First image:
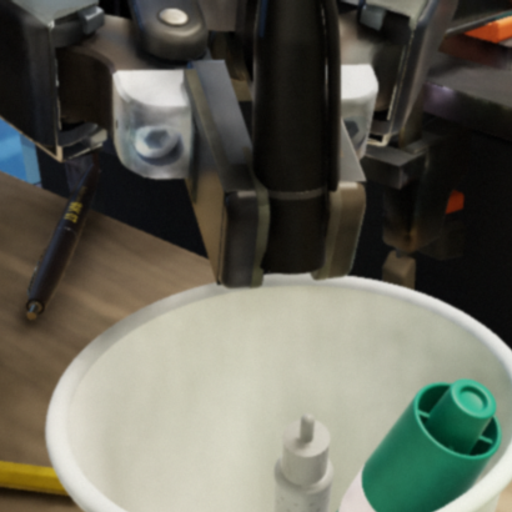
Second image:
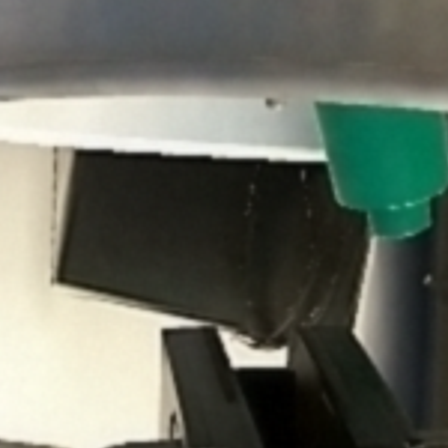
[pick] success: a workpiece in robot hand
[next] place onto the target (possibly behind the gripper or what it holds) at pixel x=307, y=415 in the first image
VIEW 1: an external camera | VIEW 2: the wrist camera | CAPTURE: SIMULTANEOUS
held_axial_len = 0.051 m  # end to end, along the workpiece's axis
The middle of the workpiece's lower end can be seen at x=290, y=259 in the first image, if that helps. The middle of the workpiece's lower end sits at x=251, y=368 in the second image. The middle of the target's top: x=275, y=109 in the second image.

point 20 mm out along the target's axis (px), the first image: x=306, y=323
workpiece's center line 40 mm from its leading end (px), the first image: x=290, y=17
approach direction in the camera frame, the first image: [-0.06, 0.83, 0.55]
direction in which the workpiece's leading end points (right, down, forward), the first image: [-0.08, 0.87, 0.48]
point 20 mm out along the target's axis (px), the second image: x=271, y=269
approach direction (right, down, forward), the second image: [0.03, -1.00, -0.04]
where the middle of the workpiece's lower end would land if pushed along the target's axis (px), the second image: x=259, y=108
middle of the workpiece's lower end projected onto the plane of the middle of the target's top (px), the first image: x=293, y=413
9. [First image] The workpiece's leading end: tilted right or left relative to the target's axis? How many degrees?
left, 1.3°
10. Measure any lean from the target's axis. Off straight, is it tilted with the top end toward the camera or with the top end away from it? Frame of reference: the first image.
Top away
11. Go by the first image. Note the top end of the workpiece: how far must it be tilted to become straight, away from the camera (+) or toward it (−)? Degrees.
-4.5°
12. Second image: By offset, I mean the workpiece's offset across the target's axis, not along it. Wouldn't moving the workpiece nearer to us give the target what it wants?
No
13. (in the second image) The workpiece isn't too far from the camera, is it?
No, it isn't.
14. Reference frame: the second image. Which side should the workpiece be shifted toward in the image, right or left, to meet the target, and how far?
Right, 2.1 mm
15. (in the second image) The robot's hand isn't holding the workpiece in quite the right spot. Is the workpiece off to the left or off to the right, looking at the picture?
It's off to the left.
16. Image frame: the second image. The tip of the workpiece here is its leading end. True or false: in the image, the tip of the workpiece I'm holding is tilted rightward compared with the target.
False
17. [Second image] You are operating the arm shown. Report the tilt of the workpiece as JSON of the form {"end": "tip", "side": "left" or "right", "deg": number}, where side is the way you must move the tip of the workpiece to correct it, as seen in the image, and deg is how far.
{"end": "tip", "side": "right", "deg": 3.1}
